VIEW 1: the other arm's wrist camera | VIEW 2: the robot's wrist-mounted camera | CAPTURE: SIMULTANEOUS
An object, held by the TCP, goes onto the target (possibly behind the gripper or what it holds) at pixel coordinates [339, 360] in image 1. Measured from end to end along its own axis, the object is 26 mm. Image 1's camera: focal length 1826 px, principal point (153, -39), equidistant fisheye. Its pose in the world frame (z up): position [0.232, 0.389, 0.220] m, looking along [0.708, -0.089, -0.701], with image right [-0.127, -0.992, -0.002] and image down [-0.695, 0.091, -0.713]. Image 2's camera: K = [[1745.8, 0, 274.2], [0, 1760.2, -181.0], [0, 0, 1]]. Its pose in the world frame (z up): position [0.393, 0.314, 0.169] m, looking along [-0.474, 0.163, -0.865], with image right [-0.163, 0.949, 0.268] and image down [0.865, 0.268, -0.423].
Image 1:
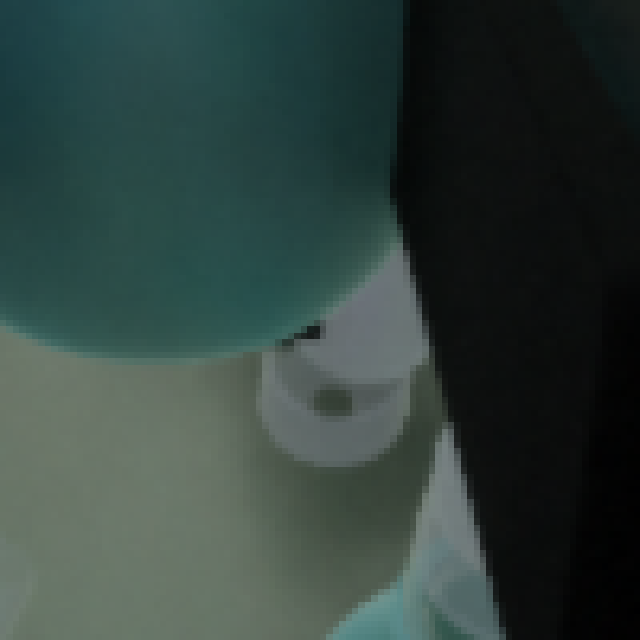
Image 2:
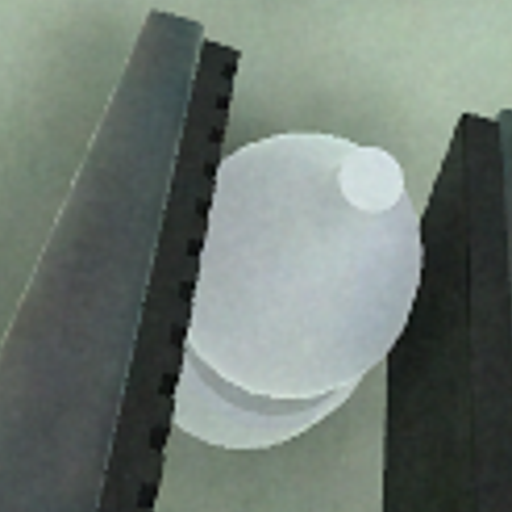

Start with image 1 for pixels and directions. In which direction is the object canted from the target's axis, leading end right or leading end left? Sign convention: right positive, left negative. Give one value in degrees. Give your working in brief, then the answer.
Leading end at (362, 316)
10 mm back along its center line: (374, 272)
If it were straight, that would be at (369, 270)
The difference has a component of 4.9 px right
At about 8.23 px/mm, that's 4.9 / 8.23 = 0.6 mm
Its back end leans asin(0.6 / 10) = 3° that way, so its leading end points left
So: -3
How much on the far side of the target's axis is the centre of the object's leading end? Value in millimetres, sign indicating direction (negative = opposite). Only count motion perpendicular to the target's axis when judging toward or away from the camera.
0.0
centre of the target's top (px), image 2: (272, 312)
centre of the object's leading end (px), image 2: (284, 274)
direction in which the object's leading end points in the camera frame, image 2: [-0.23, 0.47, 0.85]
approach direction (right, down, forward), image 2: [-0.27, 0.42, 0.87]
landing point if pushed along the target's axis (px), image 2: (251, 299)
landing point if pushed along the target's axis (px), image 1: (355, 362)
